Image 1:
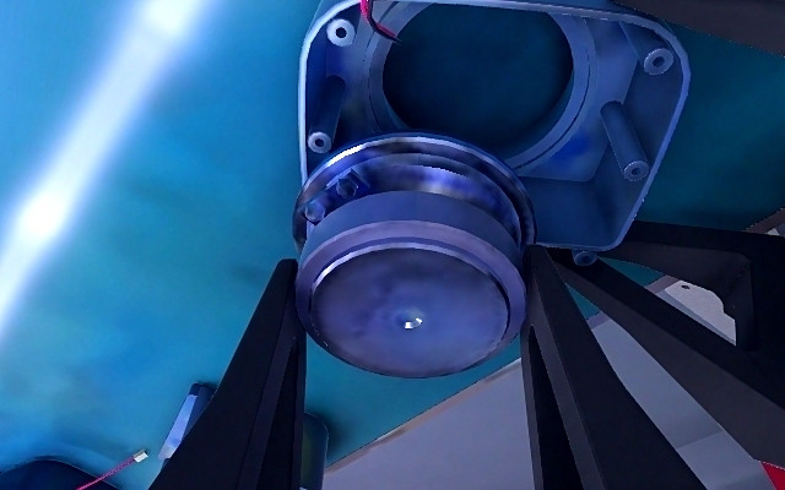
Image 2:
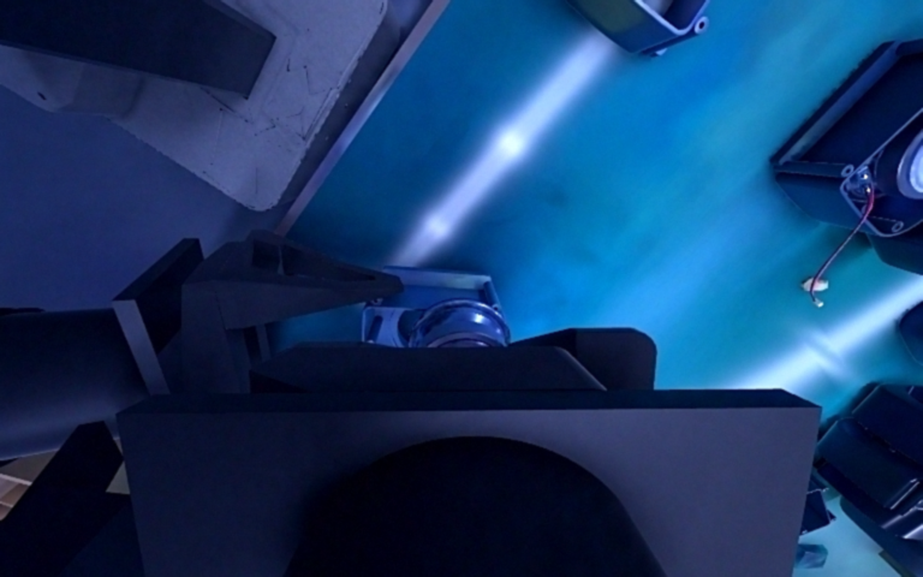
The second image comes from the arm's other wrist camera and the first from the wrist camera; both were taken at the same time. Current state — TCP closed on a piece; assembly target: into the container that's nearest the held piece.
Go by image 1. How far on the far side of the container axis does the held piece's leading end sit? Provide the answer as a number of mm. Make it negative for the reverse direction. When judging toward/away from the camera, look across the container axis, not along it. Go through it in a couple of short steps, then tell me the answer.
Image 1: leading end at (413,229), container at (482,138)
Image 2: leading end at (459,341), container at (432,354)
Let g be the gap along the axis, d the offset away from image 1's camera, and s the offset to the right in image 1
s ≈ -15.3 mm
In image 1 it looks 18.2 mm out along the axis: 0.55 g + 0.83 d + 0.09 s = 18.2
In image 2 it looks -6.4 mm out along the axis: 0.62 g - 0.78 d + 0.08 s = -6.4
Solving: g = 11.6 mm, d = 15.9 mm
Answer: +15.9
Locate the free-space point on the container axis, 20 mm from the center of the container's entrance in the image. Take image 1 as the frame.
(487,195)
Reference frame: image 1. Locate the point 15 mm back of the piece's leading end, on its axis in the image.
(410,278)
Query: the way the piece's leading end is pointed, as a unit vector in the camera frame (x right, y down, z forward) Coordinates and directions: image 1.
[0.06, -0.68, 0.73]
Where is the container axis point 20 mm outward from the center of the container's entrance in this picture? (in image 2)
(432,378)
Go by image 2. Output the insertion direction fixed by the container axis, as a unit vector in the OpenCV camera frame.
[-0.07, -0.44, 0.90]
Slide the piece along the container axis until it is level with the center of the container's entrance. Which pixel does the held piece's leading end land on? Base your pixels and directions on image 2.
(458,329)
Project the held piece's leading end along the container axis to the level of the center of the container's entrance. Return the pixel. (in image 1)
(414,197)
